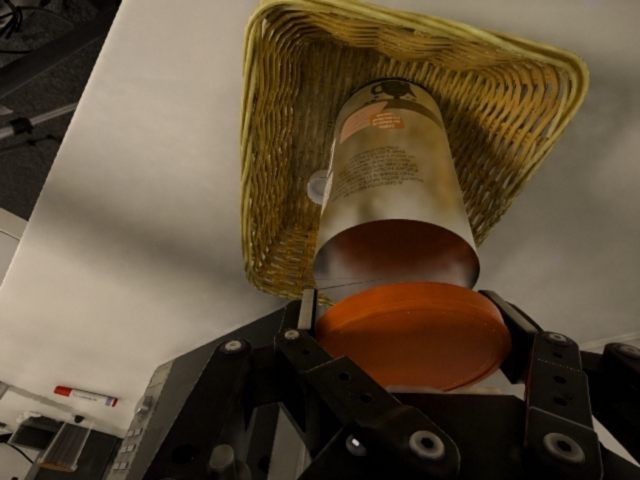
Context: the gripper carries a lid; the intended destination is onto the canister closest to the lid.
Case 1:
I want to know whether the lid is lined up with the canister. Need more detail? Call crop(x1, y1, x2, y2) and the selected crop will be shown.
crop(200, 110, 540, 450)
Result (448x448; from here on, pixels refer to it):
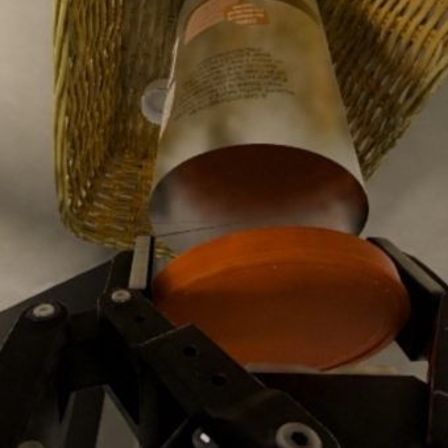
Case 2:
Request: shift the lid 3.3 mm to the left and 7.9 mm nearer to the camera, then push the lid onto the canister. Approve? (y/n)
No. Swing the lid's rear end 7 degrees to the left and 3 degrees further from the camera, pivoting on its leading end. Then make that move, and push it straight on.
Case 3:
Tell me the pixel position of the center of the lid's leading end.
(267, 303)
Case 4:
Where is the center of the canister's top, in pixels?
(253, 220)
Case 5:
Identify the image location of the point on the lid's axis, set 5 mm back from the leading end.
(270, 318)
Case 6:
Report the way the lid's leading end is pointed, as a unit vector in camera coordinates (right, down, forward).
[0.00, -0.69, 0.72]
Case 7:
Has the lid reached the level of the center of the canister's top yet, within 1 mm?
No
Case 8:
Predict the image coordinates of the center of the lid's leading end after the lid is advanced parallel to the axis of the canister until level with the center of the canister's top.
(264, 233)
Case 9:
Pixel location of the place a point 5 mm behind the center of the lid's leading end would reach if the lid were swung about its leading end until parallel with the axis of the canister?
(268, 318)
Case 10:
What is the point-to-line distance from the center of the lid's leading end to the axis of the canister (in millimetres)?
8.5
